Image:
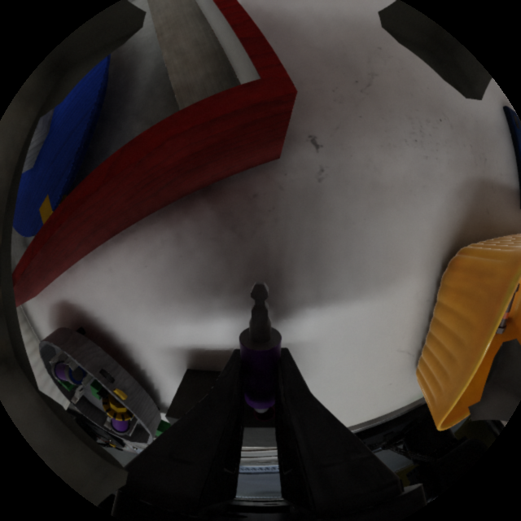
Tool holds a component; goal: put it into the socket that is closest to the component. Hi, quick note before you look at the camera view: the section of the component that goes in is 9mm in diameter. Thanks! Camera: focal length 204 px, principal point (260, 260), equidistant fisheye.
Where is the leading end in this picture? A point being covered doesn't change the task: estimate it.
(261, 409)

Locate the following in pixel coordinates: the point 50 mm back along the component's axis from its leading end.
(260, 350)

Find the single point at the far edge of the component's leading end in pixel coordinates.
(260, 404)

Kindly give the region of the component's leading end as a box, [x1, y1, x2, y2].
[254, 404, 267, 414]

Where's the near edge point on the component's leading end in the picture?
(261, 414)

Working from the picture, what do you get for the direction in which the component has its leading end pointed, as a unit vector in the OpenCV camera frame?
[0.01, 0.96, 0.28]

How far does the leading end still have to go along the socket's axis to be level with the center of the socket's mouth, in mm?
4.6 mm

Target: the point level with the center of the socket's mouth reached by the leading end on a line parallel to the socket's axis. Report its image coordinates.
(261, 412)

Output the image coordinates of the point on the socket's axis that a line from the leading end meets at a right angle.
(264, 408)

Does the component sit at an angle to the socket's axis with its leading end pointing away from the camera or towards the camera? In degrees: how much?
away, 1 degree

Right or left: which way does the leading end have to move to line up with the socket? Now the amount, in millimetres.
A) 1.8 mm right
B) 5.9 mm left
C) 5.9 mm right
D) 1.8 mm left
A

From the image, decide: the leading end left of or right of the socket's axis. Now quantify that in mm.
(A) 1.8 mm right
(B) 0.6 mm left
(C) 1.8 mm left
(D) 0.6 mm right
C
